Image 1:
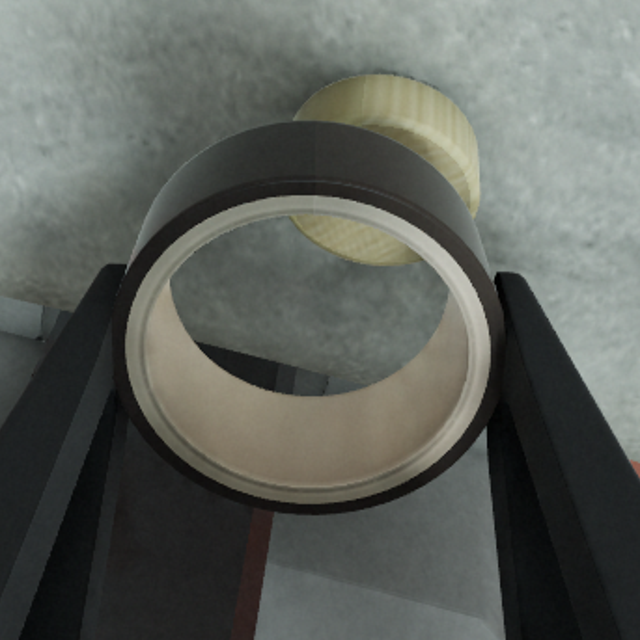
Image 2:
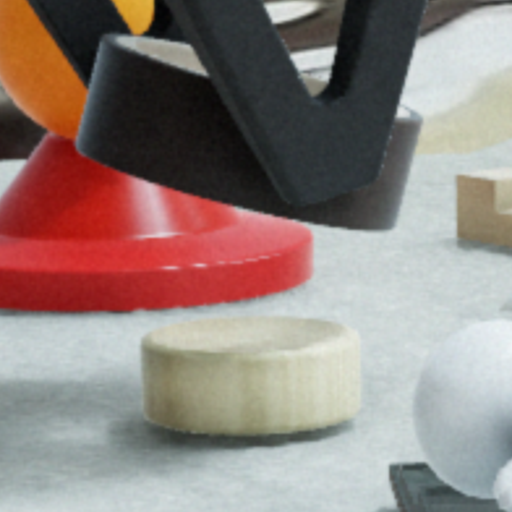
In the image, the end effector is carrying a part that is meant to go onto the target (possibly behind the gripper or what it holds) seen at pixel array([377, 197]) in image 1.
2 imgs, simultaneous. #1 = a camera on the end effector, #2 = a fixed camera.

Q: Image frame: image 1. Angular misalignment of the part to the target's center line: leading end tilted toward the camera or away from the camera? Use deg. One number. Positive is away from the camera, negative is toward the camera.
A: 15

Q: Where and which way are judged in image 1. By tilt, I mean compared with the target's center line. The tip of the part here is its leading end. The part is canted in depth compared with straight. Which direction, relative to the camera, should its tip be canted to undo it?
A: Toward the camera
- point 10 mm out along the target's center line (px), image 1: [373, 242]
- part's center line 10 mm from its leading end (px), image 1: [307, 323]
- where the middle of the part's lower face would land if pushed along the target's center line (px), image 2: [238, 323]
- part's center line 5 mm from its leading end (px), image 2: [243, 154]
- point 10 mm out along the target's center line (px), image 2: [248, 266]
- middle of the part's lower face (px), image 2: [235, 187]

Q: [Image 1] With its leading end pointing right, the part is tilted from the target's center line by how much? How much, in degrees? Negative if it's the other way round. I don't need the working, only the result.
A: -5

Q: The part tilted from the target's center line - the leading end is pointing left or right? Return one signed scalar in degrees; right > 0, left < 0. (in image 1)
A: -5
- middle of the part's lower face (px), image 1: [309, 279]
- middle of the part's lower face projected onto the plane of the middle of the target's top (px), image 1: [324, 180]
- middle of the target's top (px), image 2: [250, 333]

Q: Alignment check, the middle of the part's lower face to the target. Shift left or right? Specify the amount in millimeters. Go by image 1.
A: 8.6 mm right

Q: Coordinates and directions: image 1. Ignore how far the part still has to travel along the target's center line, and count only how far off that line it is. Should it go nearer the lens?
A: No

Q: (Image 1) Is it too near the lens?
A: Yes

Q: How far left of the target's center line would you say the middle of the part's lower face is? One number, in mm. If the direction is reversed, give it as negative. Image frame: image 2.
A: 1.6

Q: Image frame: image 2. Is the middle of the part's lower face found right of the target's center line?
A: no
